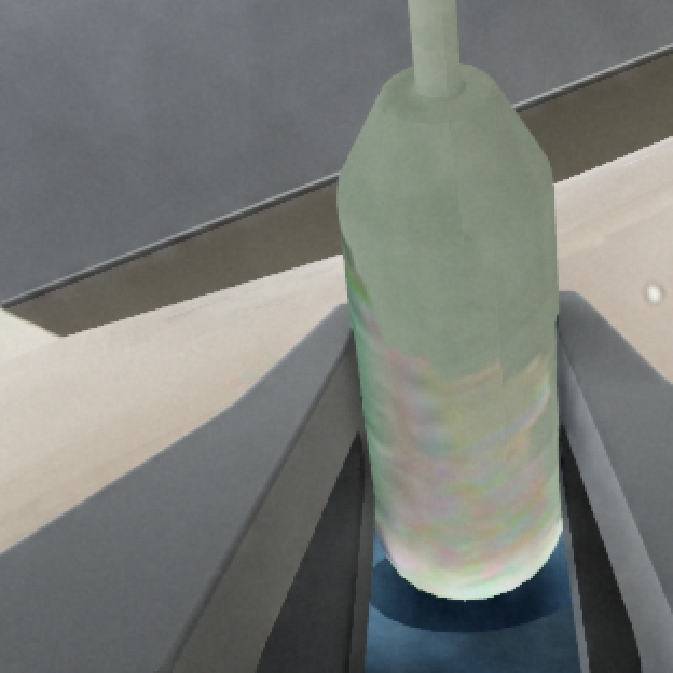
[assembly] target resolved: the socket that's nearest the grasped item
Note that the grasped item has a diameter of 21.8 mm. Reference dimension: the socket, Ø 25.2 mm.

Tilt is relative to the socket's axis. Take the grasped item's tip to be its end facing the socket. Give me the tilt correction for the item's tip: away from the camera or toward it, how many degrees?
Toward the camera, 27°
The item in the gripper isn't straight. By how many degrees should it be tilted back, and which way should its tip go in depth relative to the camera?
27°, tip toward the camera
